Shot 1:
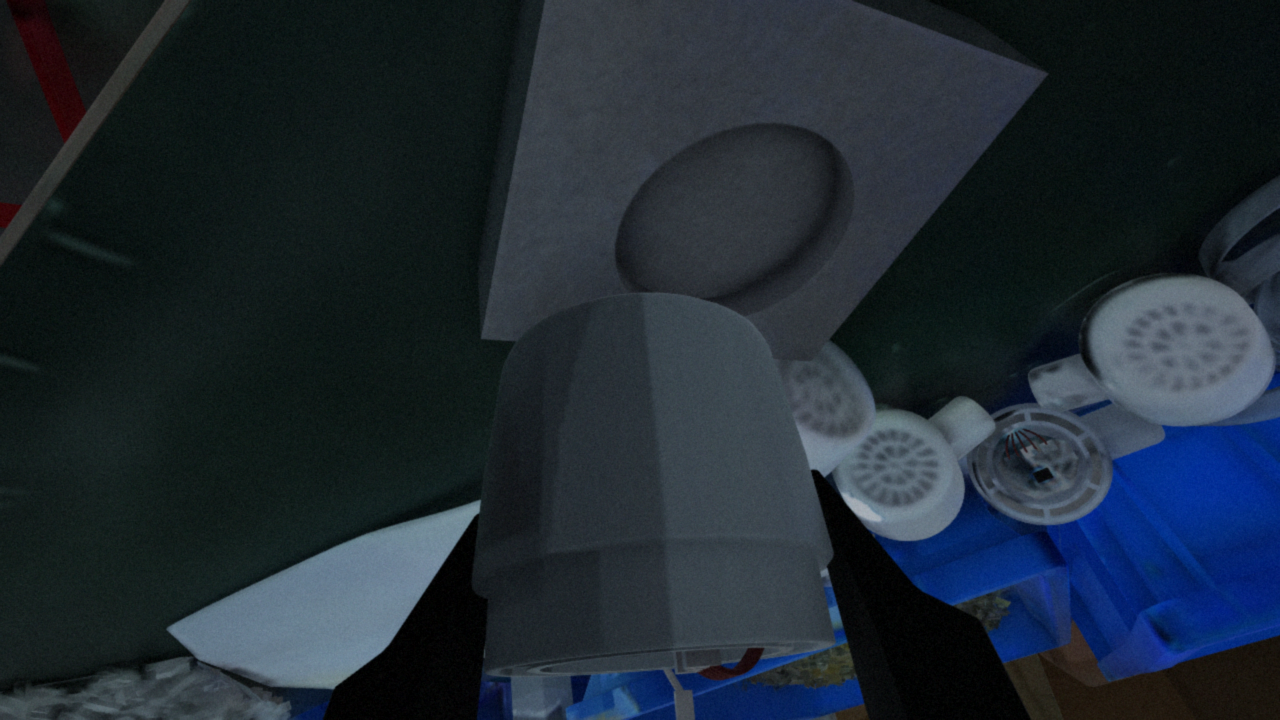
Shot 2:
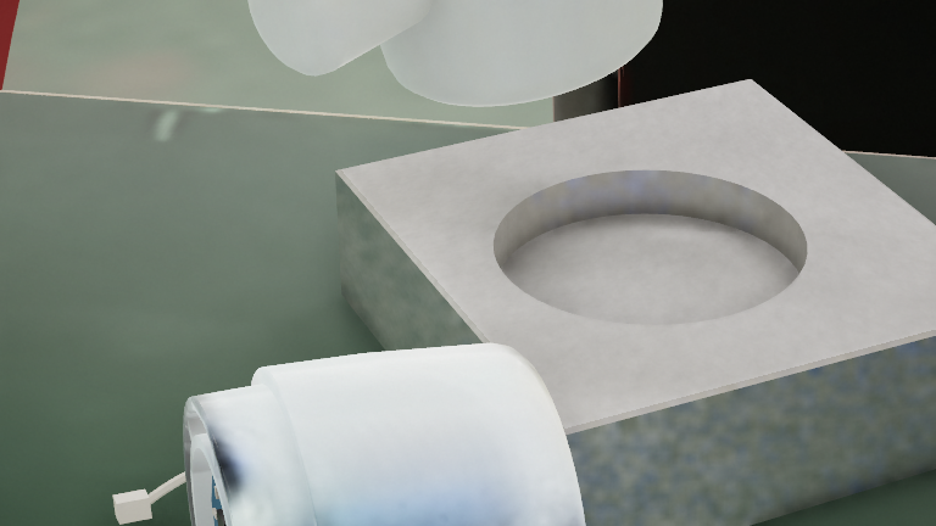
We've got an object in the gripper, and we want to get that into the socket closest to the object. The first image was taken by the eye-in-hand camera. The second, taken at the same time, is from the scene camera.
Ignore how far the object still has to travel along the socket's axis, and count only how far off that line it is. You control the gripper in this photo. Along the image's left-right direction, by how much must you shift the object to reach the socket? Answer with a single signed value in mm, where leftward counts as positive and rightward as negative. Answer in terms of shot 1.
-30.4 mm

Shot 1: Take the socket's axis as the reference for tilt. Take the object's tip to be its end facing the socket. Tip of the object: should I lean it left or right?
Left.

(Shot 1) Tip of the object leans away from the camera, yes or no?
No

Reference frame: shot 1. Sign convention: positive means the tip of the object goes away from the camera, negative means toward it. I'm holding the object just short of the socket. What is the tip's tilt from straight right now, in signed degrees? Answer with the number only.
-5.1
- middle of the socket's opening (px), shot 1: (735, 239)
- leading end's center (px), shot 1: (636, 363)
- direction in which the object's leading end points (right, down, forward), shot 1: [-0.07, -0.85, 0.51]
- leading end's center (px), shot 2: (527, 48)
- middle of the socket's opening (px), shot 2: (649, 243)
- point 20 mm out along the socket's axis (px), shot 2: (651, 151)
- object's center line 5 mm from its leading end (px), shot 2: (522, 25)
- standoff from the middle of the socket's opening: 31.8 mm
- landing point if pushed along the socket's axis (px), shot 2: (528, 192)
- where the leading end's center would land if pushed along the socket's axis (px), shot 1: (610, 262)

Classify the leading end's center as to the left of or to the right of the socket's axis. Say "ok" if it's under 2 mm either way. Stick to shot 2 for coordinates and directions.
left

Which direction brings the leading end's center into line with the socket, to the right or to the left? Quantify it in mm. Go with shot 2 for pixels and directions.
23.8 mm right
